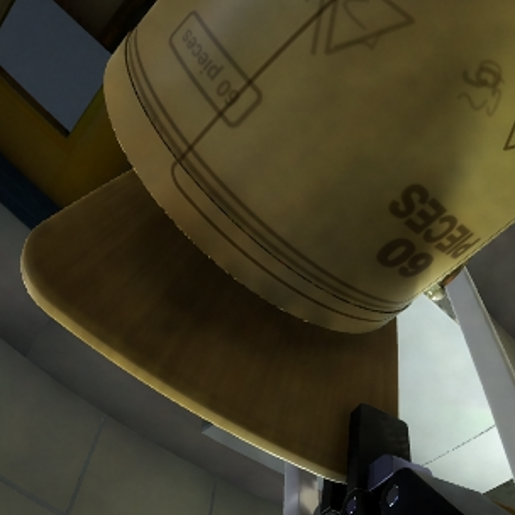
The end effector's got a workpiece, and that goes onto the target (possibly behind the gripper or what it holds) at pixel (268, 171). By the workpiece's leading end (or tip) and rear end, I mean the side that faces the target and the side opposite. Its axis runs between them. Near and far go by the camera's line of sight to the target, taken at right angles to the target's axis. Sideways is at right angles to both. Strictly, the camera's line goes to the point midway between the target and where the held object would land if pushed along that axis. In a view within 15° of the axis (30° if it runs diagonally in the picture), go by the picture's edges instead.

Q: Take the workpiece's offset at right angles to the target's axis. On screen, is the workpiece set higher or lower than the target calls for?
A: lower

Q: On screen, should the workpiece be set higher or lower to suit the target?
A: higher

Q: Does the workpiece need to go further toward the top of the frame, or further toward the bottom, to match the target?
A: Further toward the top

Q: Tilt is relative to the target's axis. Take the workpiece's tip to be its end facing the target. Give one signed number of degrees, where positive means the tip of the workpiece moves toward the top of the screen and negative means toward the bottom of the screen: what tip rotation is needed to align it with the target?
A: -13.4

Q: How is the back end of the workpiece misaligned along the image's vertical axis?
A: Tilted down

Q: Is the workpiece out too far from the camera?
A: Yes
